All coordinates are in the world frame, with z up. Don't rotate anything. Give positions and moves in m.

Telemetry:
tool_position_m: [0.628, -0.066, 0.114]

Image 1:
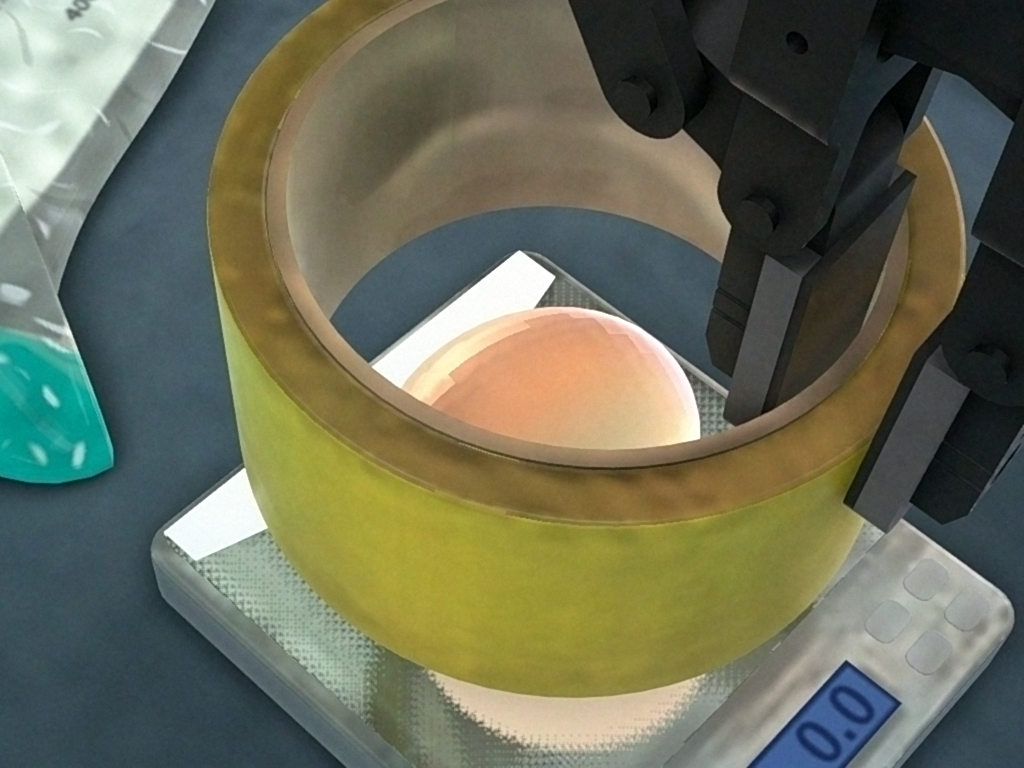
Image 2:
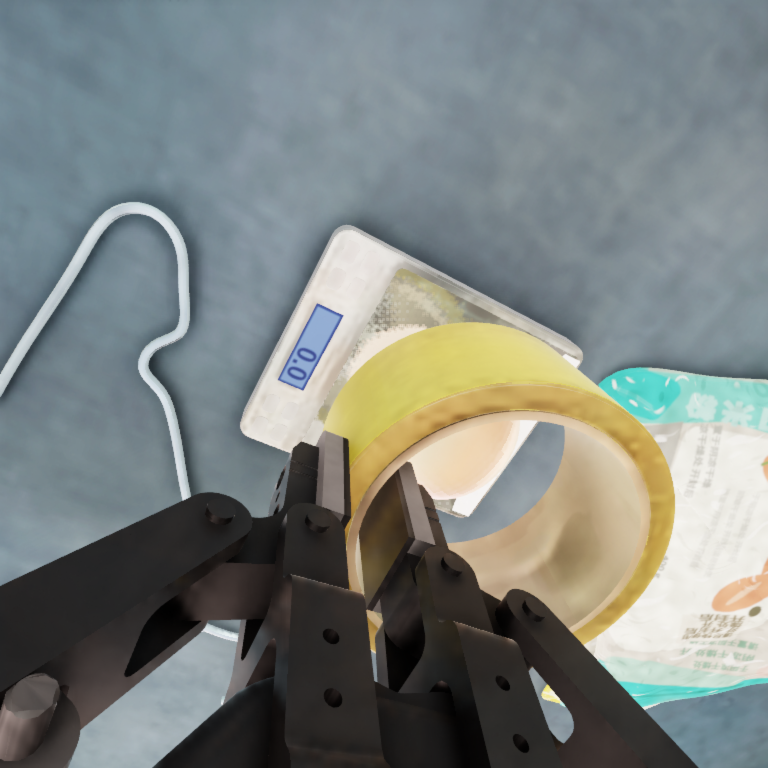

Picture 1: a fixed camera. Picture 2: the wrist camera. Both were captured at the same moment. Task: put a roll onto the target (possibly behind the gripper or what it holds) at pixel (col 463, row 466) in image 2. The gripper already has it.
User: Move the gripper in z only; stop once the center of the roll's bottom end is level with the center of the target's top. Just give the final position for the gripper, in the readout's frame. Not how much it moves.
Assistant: [0.628, -0.066, 0.113]
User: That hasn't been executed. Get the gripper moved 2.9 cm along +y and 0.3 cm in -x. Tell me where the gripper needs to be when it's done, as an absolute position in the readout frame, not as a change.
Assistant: [0.625, -0.037, 0.114]
